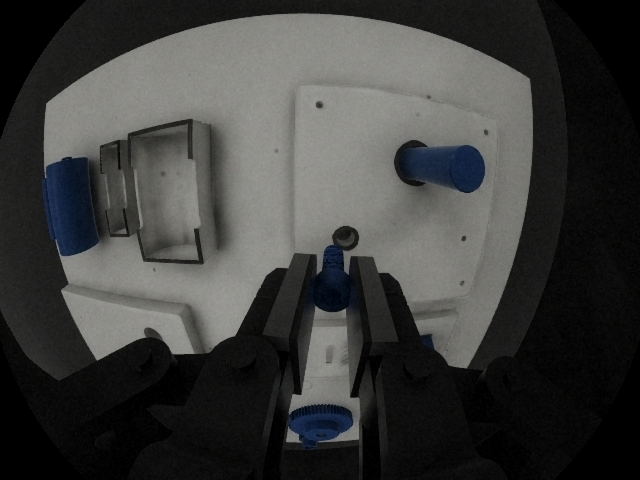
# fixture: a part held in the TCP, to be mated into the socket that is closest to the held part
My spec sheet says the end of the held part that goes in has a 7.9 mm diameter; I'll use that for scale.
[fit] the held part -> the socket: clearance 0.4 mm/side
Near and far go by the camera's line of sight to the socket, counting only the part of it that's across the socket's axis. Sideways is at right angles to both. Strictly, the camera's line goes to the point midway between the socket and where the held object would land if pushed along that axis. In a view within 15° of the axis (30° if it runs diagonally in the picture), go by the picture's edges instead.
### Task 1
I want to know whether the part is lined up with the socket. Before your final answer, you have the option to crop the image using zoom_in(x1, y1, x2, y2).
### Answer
zoom_in(270, 200, 380, 310)
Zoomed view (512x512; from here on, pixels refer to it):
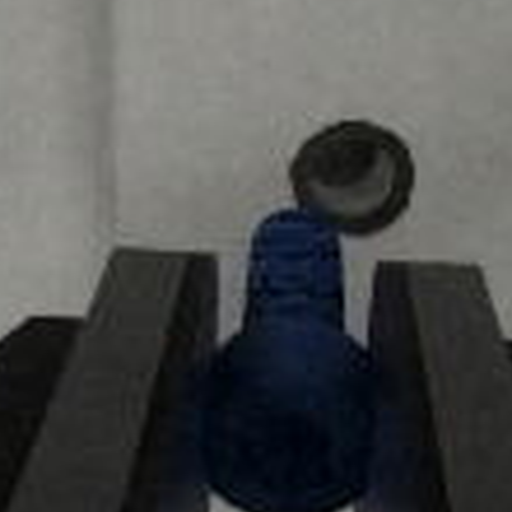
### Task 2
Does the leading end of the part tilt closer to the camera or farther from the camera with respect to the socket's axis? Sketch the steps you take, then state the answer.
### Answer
If it were straight, the part would be seen about 24° from end-on
It's seen about 29° from end-on
Its rear end leans 29 - 24 = 5° farther from the camera, so its leading end points closer to the camera
Answer: closer
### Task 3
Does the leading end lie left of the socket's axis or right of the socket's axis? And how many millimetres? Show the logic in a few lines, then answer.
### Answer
Leading end at (296, 248), socket at (353, 179)
Gap along the axis ≈ 16.9 mm
Pushed straight in, it lands at (279, 183)
Its miss has a component of 71.4 px left
Scale that way ≈ 9.82 px/mm
Offset = 71.4 / 9.82 = 7.3 mm
Answer: left, 7.3 mm
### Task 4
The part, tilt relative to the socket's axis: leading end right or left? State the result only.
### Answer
right
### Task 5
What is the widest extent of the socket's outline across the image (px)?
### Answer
86 px
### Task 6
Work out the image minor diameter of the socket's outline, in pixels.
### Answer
80 px
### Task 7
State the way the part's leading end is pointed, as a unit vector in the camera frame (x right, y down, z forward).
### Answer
[0.07, -0.44, 0.90]
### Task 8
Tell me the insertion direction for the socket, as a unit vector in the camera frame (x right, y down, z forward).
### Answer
[-0.05, -0.33, 0.94]
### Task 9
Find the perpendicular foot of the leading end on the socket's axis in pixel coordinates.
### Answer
(382, 242)
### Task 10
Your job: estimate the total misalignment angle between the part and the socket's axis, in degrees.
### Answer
9°
